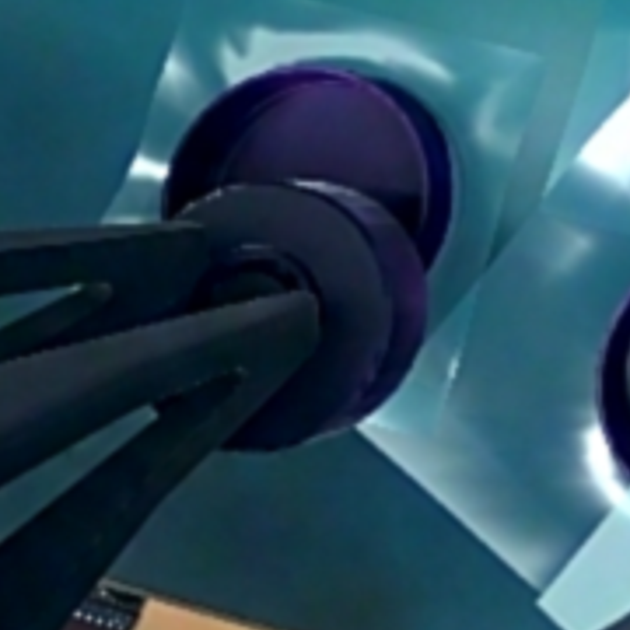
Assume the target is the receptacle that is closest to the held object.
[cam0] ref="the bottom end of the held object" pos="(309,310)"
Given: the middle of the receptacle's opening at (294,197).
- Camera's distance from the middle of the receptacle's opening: 26.0 cm
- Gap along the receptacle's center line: 6.7 mm
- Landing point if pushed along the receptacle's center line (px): (337,307)

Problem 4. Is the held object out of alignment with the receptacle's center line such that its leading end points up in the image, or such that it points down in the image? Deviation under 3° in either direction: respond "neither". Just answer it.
neither

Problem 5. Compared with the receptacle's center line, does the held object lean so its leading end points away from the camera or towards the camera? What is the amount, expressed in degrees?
Away, 0.2°

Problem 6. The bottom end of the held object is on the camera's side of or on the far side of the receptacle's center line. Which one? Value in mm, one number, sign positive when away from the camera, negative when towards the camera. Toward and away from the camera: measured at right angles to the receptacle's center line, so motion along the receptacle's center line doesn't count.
-11.8

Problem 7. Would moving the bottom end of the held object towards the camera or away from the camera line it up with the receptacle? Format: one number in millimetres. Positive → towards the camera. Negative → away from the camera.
-11.8
